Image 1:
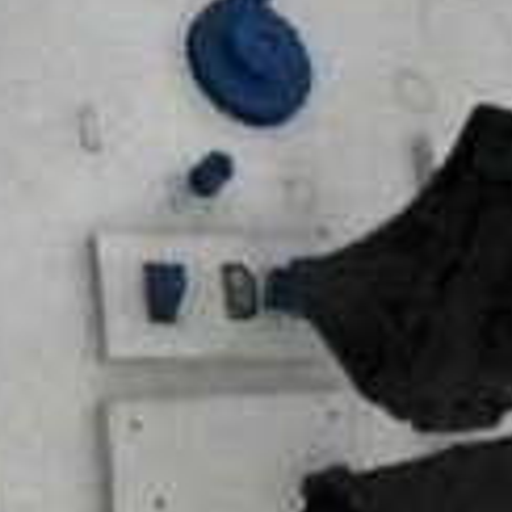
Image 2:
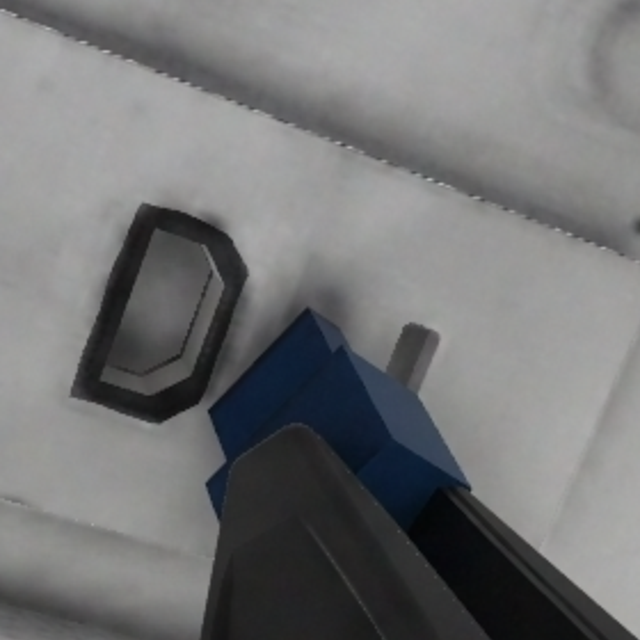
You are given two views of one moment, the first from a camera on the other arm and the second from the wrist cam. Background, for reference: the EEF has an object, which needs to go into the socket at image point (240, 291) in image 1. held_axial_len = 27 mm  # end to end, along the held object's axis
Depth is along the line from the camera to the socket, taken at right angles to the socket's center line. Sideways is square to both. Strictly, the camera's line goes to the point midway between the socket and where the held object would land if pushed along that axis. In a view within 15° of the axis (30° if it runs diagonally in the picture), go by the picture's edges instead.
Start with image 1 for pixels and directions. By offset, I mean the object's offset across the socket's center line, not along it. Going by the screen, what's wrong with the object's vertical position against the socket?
It's low

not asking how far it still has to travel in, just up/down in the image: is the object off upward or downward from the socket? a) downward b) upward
a

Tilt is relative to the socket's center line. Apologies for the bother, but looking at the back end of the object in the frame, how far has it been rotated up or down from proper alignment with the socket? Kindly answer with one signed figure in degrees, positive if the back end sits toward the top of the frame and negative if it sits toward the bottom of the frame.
-21°

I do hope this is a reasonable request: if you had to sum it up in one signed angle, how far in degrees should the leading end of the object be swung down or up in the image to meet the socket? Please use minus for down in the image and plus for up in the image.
-21°

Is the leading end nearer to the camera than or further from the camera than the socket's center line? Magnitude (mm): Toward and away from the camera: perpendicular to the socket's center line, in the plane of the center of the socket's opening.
further, 11.3 mm

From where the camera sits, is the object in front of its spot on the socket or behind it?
behind
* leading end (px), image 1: x=273, y=290
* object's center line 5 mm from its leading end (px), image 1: x=282, y=290
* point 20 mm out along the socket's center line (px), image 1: x=266, y=273
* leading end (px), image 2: x=281, y=375
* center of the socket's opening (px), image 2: x=167, y=318
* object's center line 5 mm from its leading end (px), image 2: x=294, y=402
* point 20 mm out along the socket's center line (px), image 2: x=193, y=366
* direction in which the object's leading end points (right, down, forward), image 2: [-0.28, -0.60, 0.75]
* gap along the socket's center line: 3.8 mm
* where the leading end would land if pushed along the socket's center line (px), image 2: x=274, y=366
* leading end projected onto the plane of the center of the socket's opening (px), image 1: x=268, y=294
